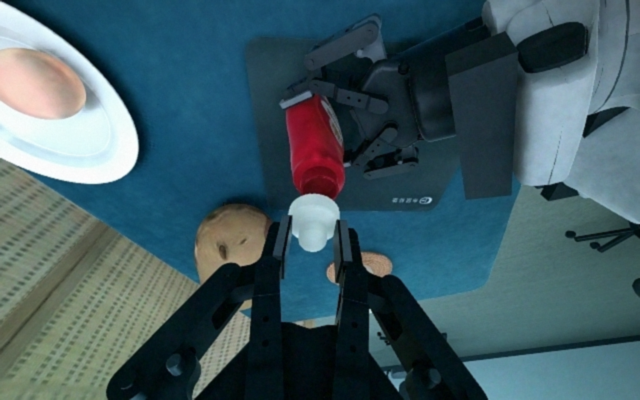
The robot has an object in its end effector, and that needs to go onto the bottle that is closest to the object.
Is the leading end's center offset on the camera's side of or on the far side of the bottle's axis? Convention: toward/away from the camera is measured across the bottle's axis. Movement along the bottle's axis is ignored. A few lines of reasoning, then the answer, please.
Leading end at [314, 213], bottle at [319, 191]
Gap along the axis ≈ 11.8 mm
Pushed straight on, it lands at [313, 202]
Its miss has a component of 11.5 px away from the camera
Scale that way ≈ 0.94 px/mm
Offset = 11.5 / 0.94 = 12.2 mm
Answer: Far side
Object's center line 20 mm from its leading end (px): [313, 232]
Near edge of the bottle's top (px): [319, 175]
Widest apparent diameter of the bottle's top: 39 px
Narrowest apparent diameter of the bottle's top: 30 px
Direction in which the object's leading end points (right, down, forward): [0.02, -0.63, 0.78]
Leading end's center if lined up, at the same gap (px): [320, 201]
